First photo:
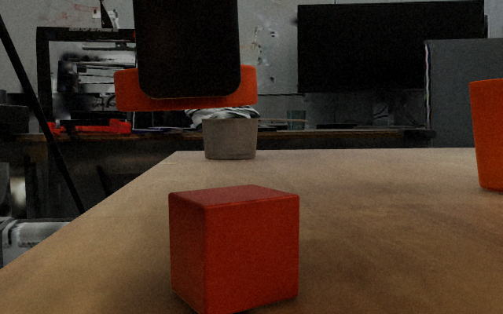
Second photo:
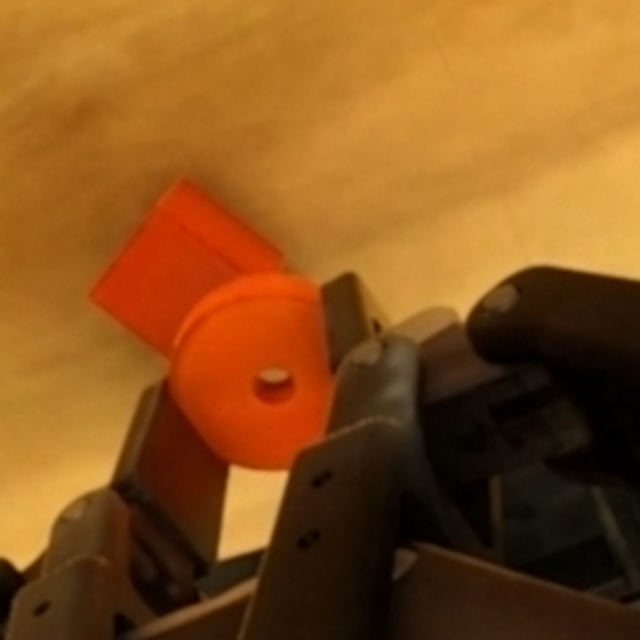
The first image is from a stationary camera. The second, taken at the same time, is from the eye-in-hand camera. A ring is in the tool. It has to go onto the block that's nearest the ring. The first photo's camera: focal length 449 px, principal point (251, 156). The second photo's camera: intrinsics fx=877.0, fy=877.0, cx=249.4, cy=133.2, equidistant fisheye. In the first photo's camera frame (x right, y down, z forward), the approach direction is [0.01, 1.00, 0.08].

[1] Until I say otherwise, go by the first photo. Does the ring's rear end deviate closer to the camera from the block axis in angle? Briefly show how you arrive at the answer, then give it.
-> Leading end at (188, 107)
10 mm back along its center line: (186, 69)
If it were straight, that would be at (188, 69)
The difference has a component of 0.3 px closer to the camera
At about 0.48 px/mm, that's 0.3 / 0.48 = 0.6 mm
Its rear end leans asin(0.6 / 10) = 3° that way, so its leading end points farther from the camera
=> yes

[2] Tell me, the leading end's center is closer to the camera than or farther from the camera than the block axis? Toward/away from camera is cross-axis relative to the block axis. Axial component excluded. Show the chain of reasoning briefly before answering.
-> The first photo: leading end at (188, 107), block at (232, 192)
The second photo: leading end at (271, 364), block at (178, 298)
Let g be the gap along the axis, d the offset away from the first photo's camera, and s the offset to the right in the first photo
s ≈ -12.2 mm
In the first photo it looks 22.9 mm out along the axis: 0.99 g + 0.16 d + 0.01 s = 22.9
In the second photo it looks 3.1 mm out along the axis: 0.39 g + 0.73 d - 0.55 s = 3.1
Solving: g = 26.3 mm, d = -19.0 mm
=> closer

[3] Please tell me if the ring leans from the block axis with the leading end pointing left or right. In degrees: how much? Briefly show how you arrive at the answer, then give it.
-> Leading end at (188, 107)
10 mm back along its center line: (186, 69)
If it were straight, that would be at (188, 69)
The difference has a component of 1.7 px left
At about 3.82 px/mm, that's 1.7 / 3.82 = 0.4 mm
Its rear end leans asin(0.4 / 10) = 2° that way, so its leading end points right
=> right, 2 degrees
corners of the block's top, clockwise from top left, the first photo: (166, 191), (253, 183), (301, 194), (204, 205)
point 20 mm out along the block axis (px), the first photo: (231, 129)
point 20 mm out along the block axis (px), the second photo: (160, 333)
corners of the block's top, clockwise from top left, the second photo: (156, 204), (277, 297), (200, 386), (84, 298)
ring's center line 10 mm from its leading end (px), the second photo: (271, 388)
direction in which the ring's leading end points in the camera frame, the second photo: [0.03, -0.18, 0.98]
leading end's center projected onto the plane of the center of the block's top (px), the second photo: (281, 313)
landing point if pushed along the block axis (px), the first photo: (190, 204)
